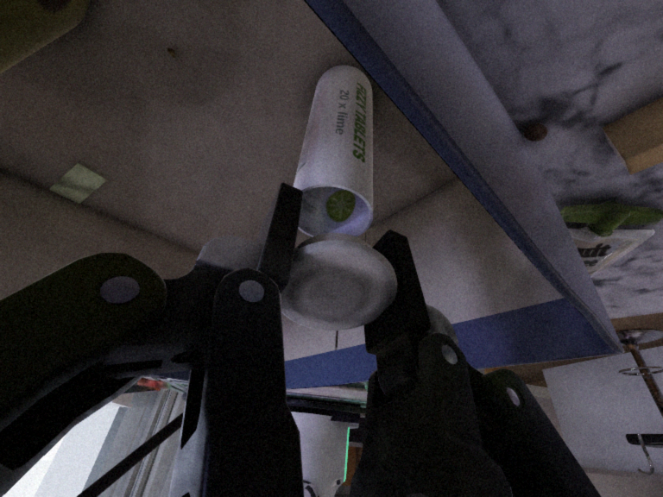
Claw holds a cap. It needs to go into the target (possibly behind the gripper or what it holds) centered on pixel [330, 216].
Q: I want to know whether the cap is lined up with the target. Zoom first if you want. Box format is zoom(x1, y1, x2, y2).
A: zoom(270, 150, 450, 330)
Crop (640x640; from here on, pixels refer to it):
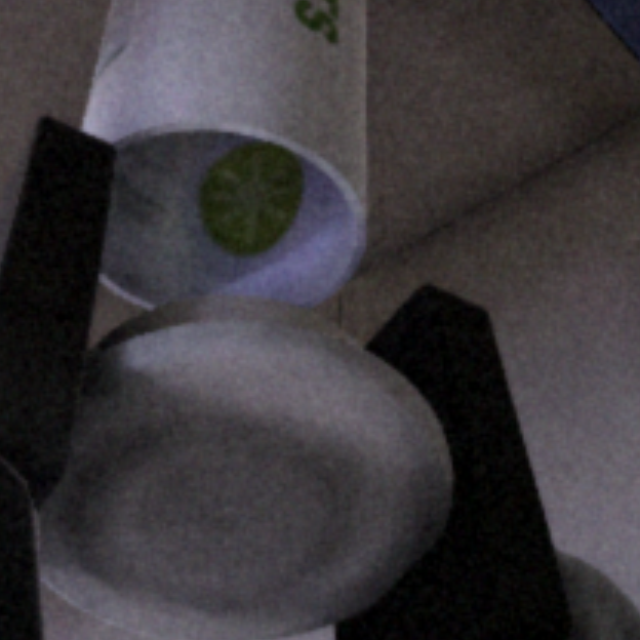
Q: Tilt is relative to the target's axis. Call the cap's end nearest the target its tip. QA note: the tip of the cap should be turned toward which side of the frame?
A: Right
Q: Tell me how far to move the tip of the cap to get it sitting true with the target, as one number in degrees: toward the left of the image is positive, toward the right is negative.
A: -5°
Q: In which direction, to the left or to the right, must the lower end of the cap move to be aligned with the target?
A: Left
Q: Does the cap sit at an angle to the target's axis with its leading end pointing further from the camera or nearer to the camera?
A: Further
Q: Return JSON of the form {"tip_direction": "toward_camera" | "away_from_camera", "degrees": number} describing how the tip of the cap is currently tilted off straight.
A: {"tip_direction": "away_from_camera", "degrees": 16}
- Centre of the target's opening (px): [214, 235]
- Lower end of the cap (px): [225, 421]
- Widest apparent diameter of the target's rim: 284 px
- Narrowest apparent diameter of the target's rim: 186 px
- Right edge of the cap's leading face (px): [382, 428]
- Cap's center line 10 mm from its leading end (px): [229, 510]
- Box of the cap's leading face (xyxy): [66, 294, 384, 525]
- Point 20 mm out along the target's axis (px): [195, 408]
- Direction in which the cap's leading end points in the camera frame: [-0.02, -0.64, 0.77]
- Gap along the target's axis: 21 mm
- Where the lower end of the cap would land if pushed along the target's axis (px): [242, 233]
